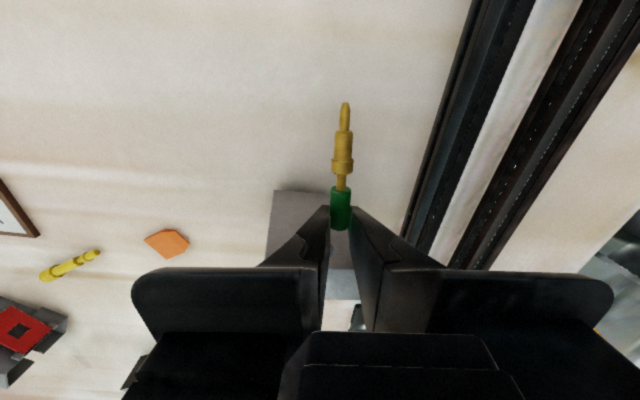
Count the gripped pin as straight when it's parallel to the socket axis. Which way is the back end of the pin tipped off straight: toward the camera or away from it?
The back end is tipped away from the camera.
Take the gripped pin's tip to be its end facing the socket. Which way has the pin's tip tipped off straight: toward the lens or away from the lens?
Toward the lens, by 5°.
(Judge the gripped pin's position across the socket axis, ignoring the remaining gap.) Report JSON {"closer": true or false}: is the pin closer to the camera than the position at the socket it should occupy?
{"closer": true}
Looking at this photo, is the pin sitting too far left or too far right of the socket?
It's sitting too far right.
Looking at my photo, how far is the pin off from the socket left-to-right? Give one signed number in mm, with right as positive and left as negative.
+5.4 mm
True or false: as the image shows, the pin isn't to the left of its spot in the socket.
True
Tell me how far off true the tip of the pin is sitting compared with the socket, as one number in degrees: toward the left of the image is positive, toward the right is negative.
-10°
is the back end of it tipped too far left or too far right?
left
